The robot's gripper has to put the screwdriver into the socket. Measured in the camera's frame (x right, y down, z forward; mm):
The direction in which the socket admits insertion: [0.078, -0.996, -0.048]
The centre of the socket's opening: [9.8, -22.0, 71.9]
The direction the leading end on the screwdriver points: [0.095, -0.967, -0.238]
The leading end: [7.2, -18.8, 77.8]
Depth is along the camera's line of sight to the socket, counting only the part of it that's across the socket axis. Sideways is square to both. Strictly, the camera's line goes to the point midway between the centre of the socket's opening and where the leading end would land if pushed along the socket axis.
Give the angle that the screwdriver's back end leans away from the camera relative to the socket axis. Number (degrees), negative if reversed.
11
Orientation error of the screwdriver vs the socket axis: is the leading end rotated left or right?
Right
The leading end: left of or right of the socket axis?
Left
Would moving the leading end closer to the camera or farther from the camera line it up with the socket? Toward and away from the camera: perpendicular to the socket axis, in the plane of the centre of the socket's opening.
Closer
